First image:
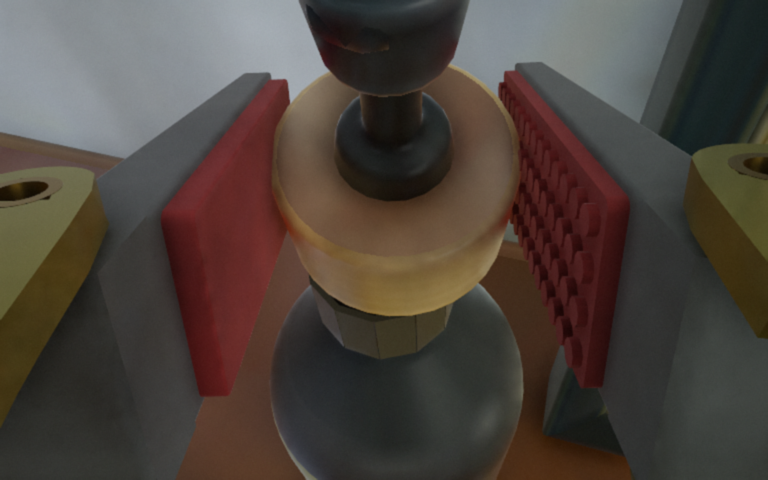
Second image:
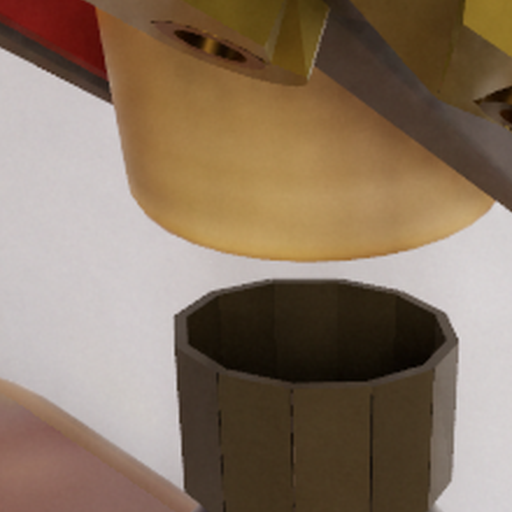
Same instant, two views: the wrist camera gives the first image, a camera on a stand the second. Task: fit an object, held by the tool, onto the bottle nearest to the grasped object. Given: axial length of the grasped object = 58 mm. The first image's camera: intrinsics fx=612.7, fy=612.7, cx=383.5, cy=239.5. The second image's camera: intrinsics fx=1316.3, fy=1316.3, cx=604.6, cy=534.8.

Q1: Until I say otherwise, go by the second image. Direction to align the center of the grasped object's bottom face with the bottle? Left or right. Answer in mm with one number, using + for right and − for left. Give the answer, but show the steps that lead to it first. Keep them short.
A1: Leading end at (322, 181), bottle at (316, 328)
Gap along the axis ≈ 18.8 mm
Pushed straight on, it lands at (323, 351)
Its miss has a component of 6.7 px right
Scale that way ≈ 9.22 px/mm
Offset = 6.7 / 9.22 = 0.7 mm
Answer: -0.7

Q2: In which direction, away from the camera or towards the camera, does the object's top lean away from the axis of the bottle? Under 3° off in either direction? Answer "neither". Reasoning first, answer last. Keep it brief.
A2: If it were straight, the object would be seen about 73° from end-on
It's seen about 66° from end-on
Its top leans 73 - 66 = 7° towards the camera, so its leading end points away from the camera
Answer: towards

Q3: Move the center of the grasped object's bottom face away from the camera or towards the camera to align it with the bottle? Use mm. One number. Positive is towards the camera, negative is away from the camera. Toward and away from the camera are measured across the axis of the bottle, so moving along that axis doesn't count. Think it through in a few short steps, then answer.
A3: The second image: leading end at (322, 181), bottle at (316, 328)
The first image: leading end at (397, 218), bottle at (380, 252)
Let g be the gap along the axis, d the offset away from the second image's camera, and s the offset to the right in the second image
s ≈ 0.7 mm
In the second image it looks 14.8 mm out along the axis: 0.92 g + 0.39 d = 14.8
In the first image it looks 5.7 mm out along the axis: 0.54 g + 0.74 d + 0.41 s = 5.7
Solving: g = 18.8 mm, d = -6.4 mm
Answer: -6.4

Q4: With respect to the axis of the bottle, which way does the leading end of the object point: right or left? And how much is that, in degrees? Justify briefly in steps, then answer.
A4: Leading end at (322, 181)
10 mm back along its center line: (314, 83)
If it were straight, that would be at (321, 79)
The difference has a component of 7.6 px left
At about 10.55 px/mm, that's 7.6 / 10.55 = 0.7 mm
Its top leans asin(0.7 / 10) = 4° that way, so its leading end points right
Answer: 4° right
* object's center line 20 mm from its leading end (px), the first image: (394, 156)
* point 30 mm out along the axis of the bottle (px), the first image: (369, 156)
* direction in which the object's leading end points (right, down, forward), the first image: [0.05, 0.43, 0.90]
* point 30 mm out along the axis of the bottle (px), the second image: (314, 52)
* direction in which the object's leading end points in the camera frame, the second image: [-0.06, 0.77, 0.63]
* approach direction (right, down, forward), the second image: [-0.10, 0.85, 0.52]
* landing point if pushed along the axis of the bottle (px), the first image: (401, 272)
